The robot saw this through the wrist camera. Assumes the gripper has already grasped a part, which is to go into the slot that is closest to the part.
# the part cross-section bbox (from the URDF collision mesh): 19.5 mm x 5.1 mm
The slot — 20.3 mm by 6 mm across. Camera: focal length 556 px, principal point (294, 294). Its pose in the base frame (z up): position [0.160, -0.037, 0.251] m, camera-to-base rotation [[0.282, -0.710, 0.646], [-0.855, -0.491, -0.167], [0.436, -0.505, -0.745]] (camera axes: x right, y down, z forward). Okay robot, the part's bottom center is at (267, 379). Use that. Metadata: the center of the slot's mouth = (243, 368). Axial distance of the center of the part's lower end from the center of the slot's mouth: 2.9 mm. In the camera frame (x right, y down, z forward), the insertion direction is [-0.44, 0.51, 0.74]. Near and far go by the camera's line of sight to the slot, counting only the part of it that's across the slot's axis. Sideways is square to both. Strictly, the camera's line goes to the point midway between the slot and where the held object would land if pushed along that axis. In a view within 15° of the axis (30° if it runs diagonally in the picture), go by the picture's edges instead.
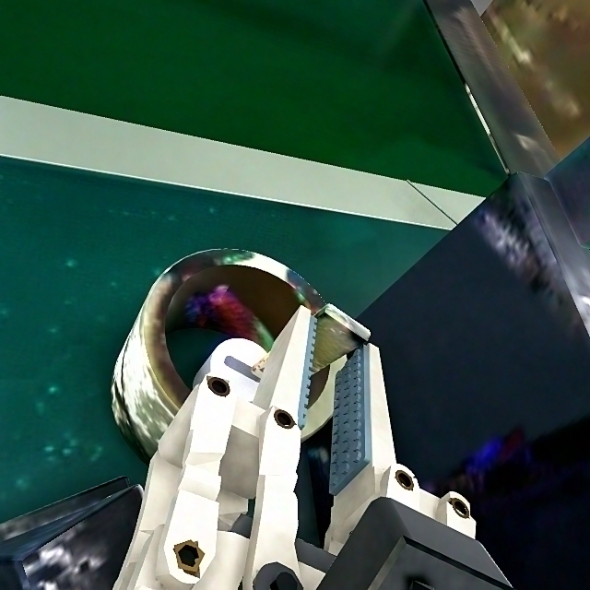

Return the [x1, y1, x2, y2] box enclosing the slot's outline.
[224, 355, 263, 382]
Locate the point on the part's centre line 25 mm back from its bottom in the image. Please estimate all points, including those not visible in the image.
(287, 364)
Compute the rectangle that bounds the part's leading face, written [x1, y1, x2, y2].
[250, 365, 285, 392]
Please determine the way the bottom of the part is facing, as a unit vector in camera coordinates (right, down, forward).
[-0.39, 0.38, 0.84]
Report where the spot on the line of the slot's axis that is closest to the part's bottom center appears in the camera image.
(246, 366)
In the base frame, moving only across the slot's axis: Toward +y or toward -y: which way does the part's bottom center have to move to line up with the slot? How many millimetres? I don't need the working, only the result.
12 mm +y
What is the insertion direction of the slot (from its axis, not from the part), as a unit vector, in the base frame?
[0.00, 0.00, -1.00]
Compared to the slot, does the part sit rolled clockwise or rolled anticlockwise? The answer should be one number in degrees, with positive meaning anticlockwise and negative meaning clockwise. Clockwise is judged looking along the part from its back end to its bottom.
-5.0
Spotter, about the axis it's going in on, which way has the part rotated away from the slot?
Clockwise
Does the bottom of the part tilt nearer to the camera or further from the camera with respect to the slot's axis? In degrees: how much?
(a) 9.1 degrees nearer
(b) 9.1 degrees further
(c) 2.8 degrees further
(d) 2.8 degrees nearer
b
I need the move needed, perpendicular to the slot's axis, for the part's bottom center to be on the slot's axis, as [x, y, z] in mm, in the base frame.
[0.6, 12.0, 0.0]
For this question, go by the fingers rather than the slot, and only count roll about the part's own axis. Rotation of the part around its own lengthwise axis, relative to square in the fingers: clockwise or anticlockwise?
clockwise
